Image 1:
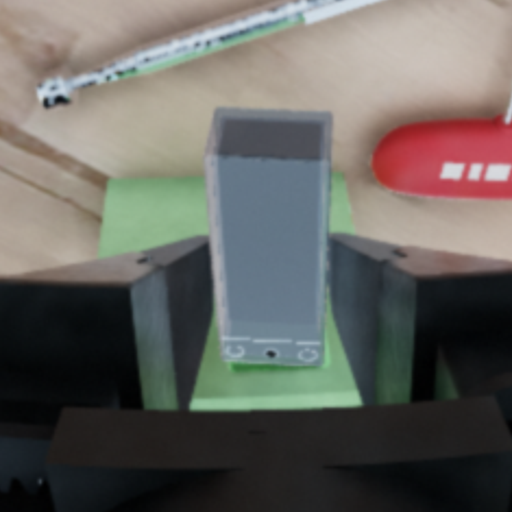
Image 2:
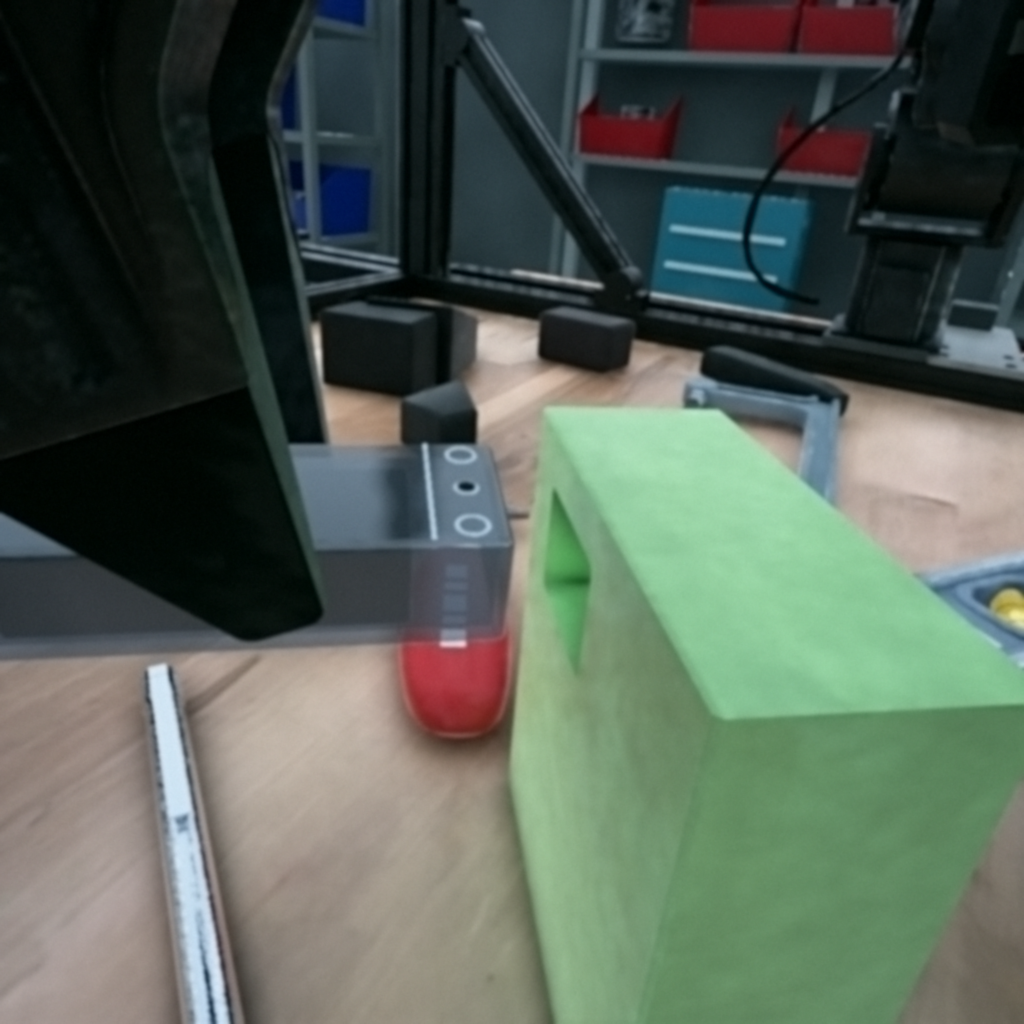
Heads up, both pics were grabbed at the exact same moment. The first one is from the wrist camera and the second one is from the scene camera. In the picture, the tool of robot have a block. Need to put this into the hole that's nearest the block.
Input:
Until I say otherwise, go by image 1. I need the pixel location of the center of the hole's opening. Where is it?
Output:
(277, 341)

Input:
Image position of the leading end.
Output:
(274, 339)

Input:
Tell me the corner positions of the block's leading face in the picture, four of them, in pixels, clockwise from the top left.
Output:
(228, 310), (325, 315), (323, 368), (220, 363)

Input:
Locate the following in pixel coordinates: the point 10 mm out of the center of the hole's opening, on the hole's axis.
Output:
(277, 317)

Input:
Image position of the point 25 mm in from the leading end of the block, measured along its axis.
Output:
(272, 269)

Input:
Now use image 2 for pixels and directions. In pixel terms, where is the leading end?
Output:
(498, 537)

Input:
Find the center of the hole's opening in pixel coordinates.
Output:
(564, 576)

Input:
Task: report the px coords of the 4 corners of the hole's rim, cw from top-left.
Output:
(553, 483), (592, 568), (576, 681), (542, 582)

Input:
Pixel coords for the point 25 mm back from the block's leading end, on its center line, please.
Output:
(316, 541)

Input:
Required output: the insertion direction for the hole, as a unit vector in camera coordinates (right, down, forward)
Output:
[0.99, 0.00, 0.16]

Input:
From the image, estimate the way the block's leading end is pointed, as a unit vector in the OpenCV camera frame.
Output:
[0.99, -0.01, 0.17]

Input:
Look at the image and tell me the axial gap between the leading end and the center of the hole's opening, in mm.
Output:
10.5 mm

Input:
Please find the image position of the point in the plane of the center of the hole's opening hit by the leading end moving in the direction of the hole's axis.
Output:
(571, 537)

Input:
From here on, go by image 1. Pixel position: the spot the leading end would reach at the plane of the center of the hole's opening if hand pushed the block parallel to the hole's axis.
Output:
(274, 364)

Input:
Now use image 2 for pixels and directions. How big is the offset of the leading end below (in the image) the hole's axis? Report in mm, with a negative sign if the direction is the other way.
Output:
-5.7

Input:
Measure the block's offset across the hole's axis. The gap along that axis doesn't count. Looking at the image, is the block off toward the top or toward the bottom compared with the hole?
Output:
It's off toward the top of the image.

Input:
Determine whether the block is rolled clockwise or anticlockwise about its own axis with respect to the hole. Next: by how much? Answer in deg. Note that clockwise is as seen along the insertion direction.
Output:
clockwise, 8 deg

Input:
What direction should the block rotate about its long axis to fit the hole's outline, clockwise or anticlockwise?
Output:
anticlockwise

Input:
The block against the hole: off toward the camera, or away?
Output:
toward the camera

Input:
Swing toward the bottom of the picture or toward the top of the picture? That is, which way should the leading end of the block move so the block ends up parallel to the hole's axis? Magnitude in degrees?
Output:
down, 1 deg

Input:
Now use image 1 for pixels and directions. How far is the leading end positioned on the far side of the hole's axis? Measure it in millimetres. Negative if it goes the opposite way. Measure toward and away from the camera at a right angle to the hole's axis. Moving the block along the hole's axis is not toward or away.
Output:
-7.4
